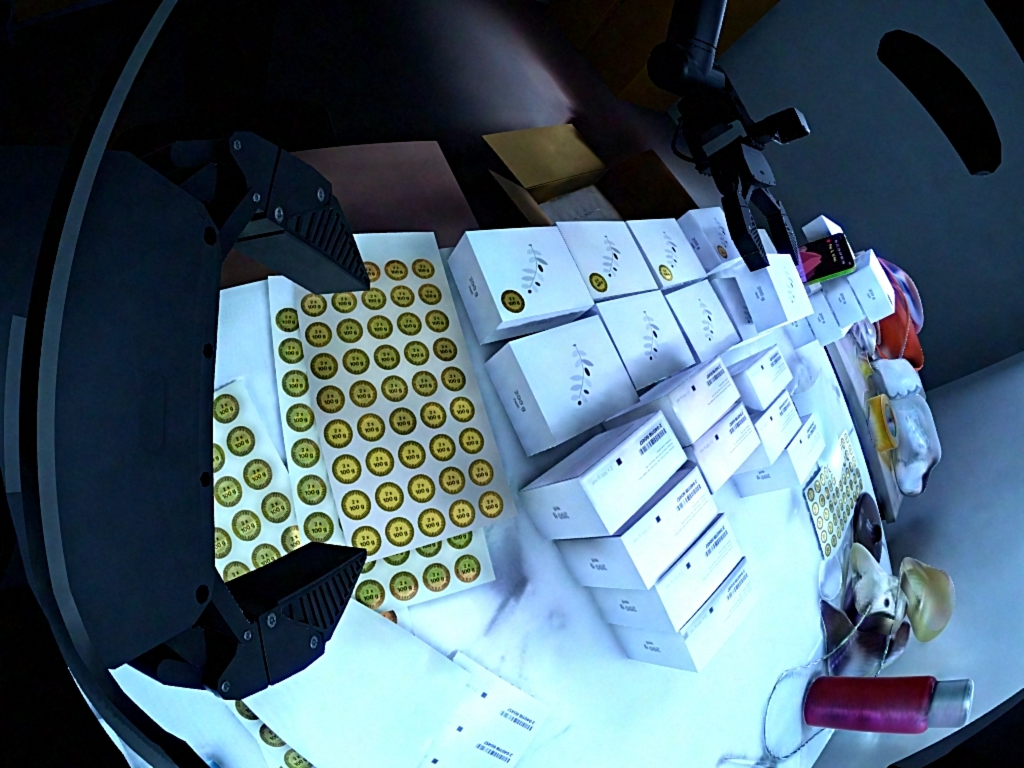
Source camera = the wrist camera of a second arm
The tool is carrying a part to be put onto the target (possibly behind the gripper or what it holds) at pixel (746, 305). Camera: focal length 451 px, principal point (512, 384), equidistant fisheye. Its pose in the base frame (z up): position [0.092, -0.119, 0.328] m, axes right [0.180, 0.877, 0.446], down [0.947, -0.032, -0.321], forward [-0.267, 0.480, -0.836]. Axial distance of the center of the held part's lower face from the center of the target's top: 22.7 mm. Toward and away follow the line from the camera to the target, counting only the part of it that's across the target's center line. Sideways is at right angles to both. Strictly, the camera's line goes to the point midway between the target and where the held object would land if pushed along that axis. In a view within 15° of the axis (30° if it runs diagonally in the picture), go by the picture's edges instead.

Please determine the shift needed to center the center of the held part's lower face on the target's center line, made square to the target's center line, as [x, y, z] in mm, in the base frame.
[1.9, -7.4, 0.0]

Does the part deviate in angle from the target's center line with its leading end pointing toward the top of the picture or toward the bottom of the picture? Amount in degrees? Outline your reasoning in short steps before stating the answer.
Leading end at (761, 297)
30 mm back along its center line: (779, 289)
If it were straight, that would be at (778, 288)
The difference has a component of 1.6 px toward the bottom of the picture
At about 0.77 px/mm, that's 1.6 / 0.77 = 2.1 mm
Its tail end leans asin(2.1 / 30) = 4° that way, so its leading end points toward the top of the picture
Answer: 4° up

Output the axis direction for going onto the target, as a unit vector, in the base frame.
[0.00, 0.00, -1.00]

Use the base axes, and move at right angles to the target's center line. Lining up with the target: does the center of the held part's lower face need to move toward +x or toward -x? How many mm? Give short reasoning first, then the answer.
Move toward the bottom of the picture ≈ -0.6 mm, along [0.94, 0.33, 0.00]
Move away from the viewer ≈ -7.6 mm, along [-0.33, 0.94, 0.00]
x: -0.6 × 0.94 + -7.6 × -0.33 = 1.9 mm
Answer: 1.9 mm +x

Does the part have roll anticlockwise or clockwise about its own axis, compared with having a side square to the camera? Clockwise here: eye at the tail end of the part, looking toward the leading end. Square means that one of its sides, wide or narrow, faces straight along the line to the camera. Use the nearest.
clockwise
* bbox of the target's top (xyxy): [714, 275, 774, 341]
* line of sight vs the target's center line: 64°
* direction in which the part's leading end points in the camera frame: [-0.46, 0.25, 0.85]
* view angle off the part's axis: 65°
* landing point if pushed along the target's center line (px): (748, 305)
